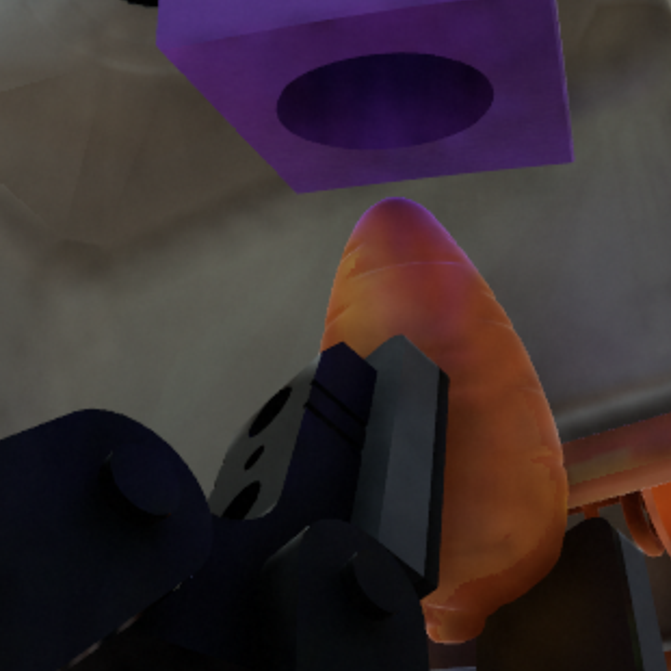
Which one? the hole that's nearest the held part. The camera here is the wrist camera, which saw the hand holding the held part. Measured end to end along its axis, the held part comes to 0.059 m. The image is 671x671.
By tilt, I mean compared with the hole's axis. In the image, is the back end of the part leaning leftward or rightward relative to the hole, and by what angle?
Rightward, 5.6°

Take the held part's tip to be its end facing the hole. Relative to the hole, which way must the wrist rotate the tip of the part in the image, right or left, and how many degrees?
Right, 5.6 degrees

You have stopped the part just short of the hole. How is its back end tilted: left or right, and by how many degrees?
Right, 5.6°

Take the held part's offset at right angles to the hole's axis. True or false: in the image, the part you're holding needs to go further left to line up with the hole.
True

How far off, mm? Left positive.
-0.6 mm

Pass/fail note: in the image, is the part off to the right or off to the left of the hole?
Off to the right

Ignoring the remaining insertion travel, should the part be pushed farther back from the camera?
No.

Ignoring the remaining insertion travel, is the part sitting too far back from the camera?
Yes.

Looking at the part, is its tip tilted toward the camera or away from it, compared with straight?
away

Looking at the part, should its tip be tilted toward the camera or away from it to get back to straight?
toward
